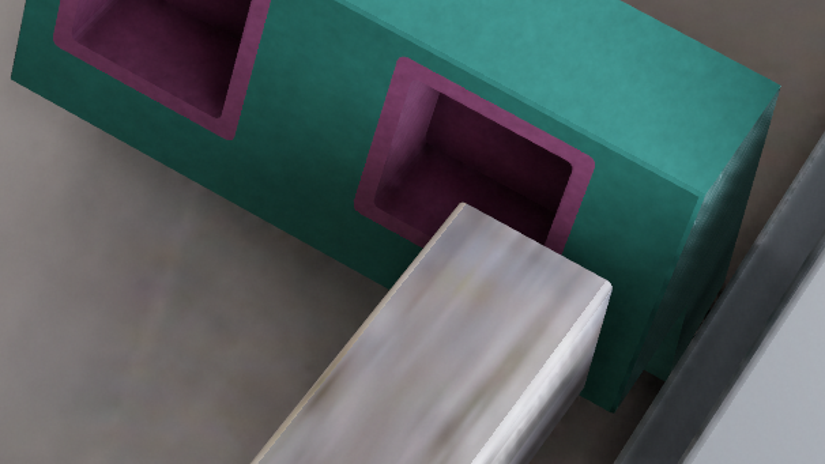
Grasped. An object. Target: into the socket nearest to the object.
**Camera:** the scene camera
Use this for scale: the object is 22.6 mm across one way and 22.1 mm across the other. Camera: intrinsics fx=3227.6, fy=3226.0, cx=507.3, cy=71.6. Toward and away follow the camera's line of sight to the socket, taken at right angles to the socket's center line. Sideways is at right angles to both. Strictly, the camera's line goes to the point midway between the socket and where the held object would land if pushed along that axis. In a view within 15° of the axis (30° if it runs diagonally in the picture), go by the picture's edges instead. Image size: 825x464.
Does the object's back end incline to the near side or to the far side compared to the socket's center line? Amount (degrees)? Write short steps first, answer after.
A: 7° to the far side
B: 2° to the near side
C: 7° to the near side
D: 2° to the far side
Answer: Leading end at x=522, y=297
20 mm back along its center line: x=442, y=402
If it were straight, that would be at x=450, y=394
The difference has a component of 12.5 px to the far side
At about 5.38 px/mm, that's 12.5 / 5.38 = 2.3 mm
Its back end leans asin(2.3 / 20) = 7° that way, so its leading end points to the near side
Answer: A

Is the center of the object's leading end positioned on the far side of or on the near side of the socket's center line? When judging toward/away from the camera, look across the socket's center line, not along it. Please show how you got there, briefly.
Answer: Leading end at x=522, y=297, socket at x=470, y=185
Gap along the axis ≈ 9.4 mm
Pushed straight in, it lands at x=553, y=253
Its miss has a component of 4.2 px to the far side
Scale that way ≈ 5.42 px/mm
Offset = 4.2 / 5.42 = 0.8 mm
Answer: Far side

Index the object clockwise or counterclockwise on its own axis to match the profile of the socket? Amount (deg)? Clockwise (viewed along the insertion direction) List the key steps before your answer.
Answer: Across its leading end, its midline runs from x=447, y=255 to x=597, y=339
Matched to the socket, that would run from x=447, y=253 to x=597, y=341
So it's rolled about 3° counterclockwise
Answer: 3° clockwise

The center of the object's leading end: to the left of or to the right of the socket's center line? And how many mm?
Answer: 13.8 mm right

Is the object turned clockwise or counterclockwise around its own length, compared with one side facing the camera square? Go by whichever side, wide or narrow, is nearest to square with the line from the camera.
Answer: Counterclockwise

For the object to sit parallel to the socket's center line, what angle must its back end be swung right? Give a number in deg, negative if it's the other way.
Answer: 1
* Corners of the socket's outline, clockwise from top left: x=412, y=77, x=574, y=164, x=527, y=290, x=372, y=204
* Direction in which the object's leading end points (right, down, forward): [0.49, -0.60, 0.63]
